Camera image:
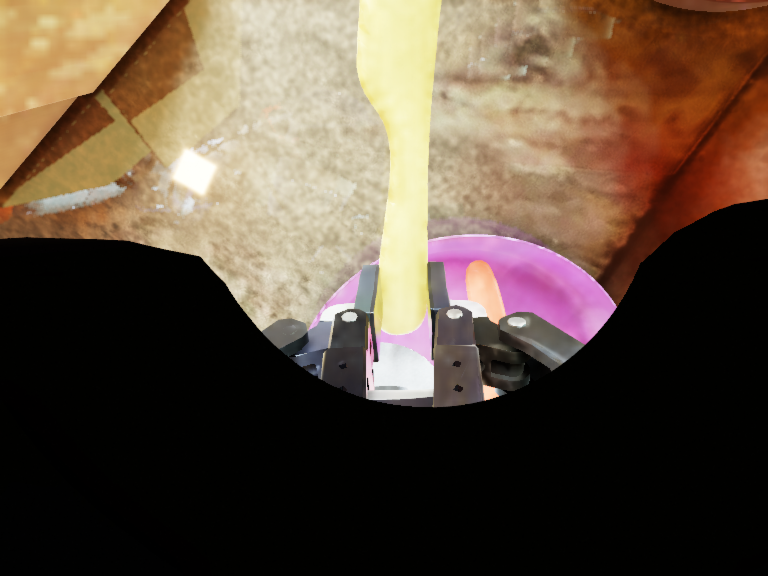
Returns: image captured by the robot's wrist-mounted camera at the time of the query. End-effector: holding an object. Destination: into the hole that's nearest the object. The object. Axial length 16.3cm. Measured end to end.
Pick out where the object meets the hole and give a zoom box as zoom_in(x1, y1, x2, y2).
zoom_in(260, 180, 520, 440)
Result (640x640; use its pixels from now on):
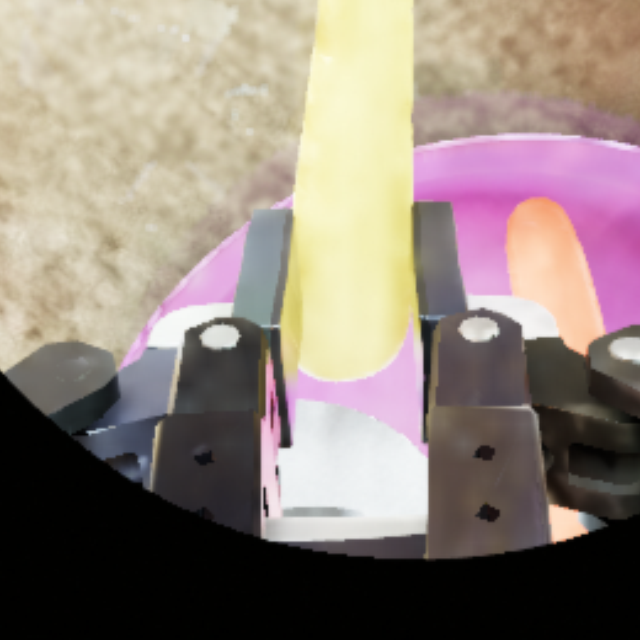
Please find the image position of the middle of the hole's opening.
(302, 522)
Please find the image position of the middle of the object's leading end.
(344, 378)
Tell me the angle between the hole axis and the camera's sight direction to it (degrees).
32°
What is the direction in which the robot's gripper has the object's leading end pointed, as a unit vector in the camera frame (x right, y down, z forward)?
[0.02, 0.74, 0.67]
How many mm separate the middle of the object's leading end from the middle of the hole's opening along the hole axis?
19 mm
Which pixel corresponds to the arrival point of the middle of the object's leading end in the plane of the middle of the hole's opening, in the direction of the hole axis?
(337, 438)
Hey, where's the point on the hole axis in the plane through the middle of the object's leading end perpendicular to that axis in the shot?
(307, 462)
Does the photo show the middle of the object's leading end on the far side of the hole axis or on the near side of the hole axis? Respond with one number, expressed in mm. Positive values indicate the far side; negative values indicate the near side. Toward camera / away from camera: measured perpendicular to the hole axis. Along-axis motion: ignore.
19
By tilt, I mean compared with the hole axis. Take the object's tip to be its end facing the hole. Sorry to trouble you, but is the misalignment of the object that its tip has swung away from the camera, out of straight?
No
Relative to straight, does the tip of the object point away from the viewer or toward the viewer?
toward
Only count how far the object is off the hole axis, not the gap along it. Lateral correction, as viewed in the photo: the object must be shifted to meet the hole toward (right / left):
Left
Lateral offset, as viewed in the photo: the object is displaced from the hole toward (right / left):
Right
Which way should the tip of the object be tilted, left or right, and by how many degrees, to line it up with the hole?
Left, 4 degrees
